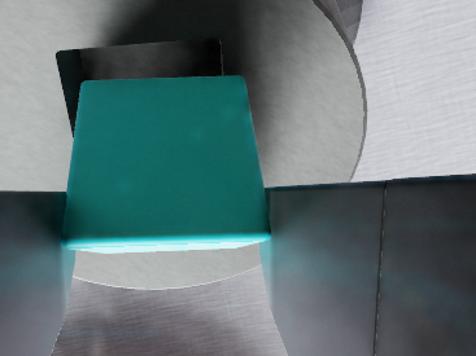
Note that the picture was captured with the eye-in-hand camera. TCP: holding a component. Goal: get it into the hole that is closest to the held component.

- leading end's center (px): (167, 167)
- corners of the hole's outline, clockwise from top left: (54, 50), (221, 37), (233, 218), (92, 229)
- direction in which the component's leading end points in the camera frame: [-0.05, -0.62, 0.79]

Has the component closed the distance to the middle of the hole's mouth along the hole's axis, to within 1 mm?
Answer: no
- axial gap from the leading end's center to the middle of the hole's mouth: 3.2 mm
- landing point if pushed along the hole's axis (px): (167, 157)
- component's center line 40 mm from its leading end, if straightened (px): (165, 332)

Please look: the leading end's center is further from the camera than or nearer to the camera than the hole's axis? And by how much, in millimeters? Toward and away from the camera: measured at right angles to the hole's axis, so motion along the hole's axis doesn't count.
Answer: further, 3.7 mm

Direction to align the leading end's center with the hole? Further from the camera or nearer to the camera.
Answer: nearer

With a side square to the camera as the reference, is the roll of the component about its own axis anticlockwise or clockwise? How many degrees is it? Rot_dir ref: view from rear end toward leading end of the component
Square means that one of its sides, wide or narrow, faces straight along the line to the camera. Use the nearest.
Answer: anticlockwise, 0.9°

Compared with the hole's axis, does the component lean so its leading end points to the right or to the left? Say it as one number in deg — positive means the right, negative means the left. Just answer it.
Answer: -1.1

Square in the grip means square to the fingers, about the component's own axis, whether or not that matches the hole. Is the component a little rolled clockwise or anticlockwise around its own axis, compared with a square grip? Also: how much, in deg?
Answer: anticlockwise, 0.7°

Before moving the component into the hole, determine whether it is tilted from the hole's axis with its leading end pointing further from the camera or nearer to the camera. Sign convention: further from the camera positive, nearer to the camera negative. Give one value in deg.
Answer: -0.7

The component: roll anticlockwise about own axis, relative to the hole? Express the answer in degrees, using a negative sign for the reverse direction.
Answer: -3.9

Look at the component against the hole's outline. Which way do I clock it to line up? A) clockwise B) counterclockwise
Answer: B
